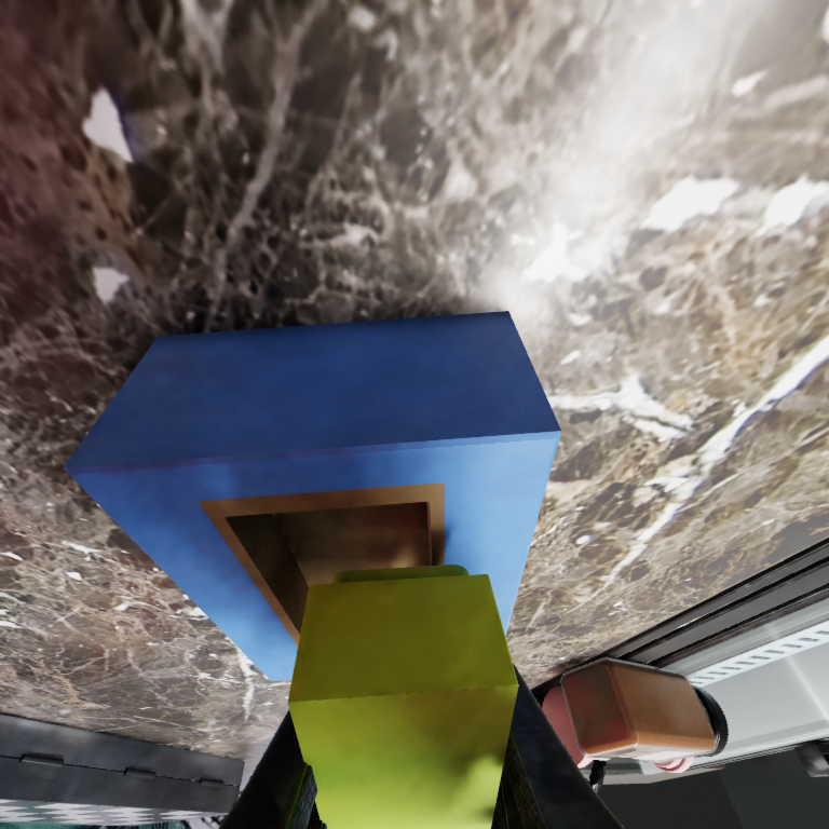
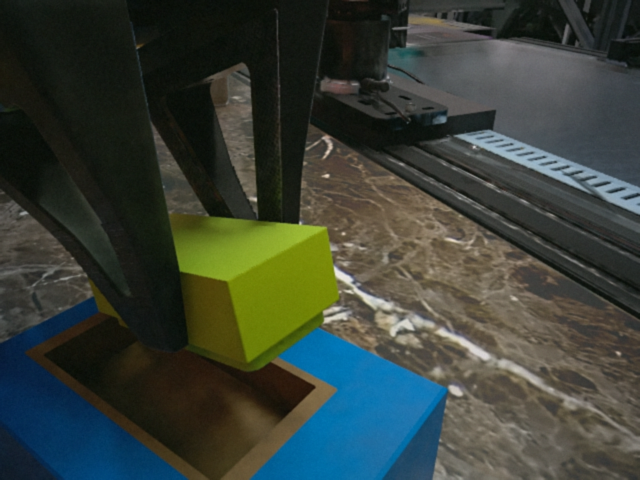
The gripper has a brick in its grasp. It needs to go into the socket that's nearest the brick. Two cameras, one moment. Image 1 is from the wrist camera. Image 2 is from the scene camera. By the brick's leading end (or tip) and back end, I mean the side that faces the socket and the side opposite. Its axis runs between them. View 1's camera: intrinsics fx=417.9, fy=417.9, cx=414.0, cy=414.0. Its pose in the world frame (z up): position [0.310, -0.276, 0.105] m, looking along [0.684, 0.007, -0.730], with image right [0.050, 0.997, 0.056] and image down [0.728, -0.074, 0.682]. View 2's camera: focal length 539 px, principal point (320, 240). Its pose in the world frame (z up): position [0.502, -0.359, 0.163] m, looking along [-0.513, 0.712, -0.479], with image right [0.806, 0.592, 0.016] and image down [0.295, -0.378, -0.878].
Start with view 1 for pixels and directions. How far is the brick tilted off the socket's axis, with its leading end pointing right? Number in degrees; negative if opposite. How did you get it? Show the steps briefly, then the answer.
Leading end at (402, 659)
20 mm back along its center line: (407, 770)
If it were straight, that would be at (406, 779)
The difference has a component of 0.5 px left
At about 5.5 px/mm, that's 0.5 / 5.5 = 0.1 mm
Its back end leans asin(0.1 / 20) = 0° that way
Answer: 0
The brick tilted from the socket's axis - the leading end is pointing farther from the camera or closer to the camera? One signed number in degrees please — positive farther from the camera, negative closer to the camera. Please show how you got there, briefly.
If it were straight, the brick would be seen about 73° from end-on
It's seen about 59° from end-on
Its back end leans 73 - 59 = 14° closer to the camera, so its leading end points farther from the camera
Answer: 14
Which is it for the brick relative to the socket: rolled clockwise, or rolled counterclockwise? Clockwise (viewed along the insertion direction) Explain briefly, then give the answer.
Across its leading end, its midline runs from (342, 663) to (462, 655)
Matched to the socket, that would run from (342, 665) to (462, 653)
So it's rolled about 3° clockwise
Answer: clockwise
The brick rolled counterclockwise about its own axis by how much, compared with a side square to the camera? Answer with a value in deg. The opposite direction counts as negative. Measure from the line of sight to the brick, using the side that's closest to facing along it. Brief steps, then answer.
Across its leading end, its midline runs from (342, 663) to (462, 655)
Square to the camera, that would run from (342, 663) to (462, 655)
So it's rolled about 0°
Answer: 0
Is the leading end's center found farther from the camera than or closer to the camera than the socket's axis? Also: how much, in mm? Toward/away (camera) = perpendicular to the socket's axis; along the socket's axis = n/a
farther, 5.0 mm
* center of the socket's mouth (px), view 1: (355, 593)
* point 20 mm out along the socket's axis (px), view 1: (350, 693)
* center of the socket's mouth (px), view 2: (175, 370)
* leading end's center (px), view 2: (215, 322)
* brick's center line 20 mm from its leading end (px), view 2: (197, 252)
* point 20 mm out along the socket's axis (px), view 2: (166, 309)
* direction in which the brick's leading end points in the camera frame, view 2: [0.17, 0.93, 0.32]
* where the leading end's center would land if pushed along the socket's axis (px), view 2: (218, 359)
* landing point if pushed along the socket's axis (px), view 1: (400, 601)
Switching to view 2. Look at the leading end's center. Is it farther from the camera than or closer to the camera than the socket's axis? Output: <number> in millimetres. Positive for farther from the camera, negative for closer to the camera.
1.4
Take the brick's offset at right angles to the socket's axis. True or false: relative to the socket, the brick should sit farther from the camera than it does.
False
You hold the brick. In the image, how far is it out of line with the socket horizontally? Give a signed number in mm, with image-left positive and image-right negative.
-11.8 mm
